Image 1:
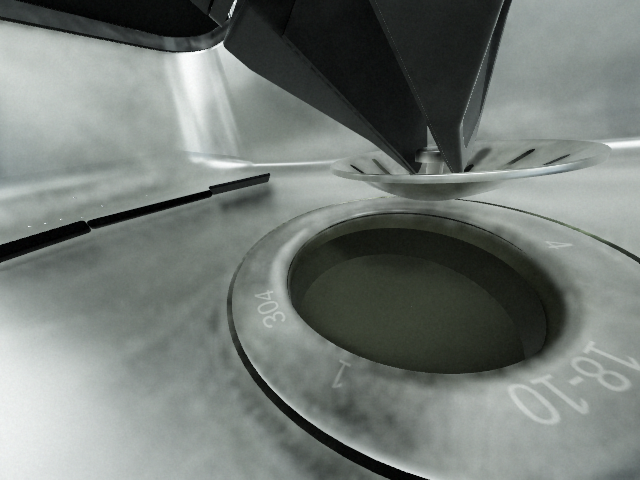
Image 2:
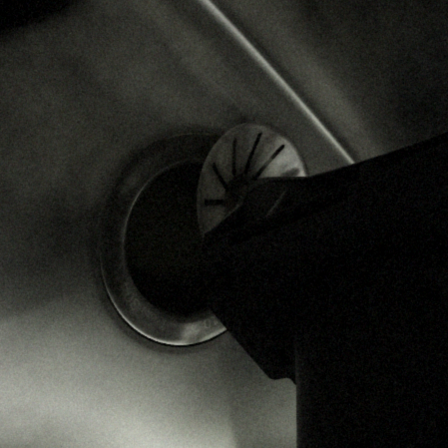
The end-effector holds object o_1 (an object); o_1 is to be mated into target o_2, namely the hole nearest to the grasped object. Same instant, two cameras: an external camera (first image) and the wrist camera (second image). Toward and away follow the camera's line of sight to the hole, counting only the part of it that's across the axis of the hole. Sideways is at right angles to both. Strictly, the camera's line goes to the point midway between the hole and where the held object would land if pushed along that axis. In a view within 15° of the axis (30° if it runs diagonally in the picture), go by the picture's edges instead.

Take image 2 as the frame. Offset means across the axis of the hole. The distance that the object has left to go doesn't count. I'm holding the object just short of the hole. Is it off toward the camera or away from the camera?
It's off away from the camera.
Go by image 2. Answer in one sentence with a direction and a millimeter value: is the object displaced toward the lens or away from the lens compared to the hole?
It is displaced 17.4 mm away from the lens.
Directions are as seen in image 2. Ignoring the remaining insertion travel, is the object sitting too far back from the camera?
Yes.
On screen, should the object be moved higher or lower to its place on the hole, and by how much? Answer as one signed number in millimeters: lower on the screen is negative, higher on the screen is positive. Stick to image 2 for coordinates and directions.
-25.2 mm
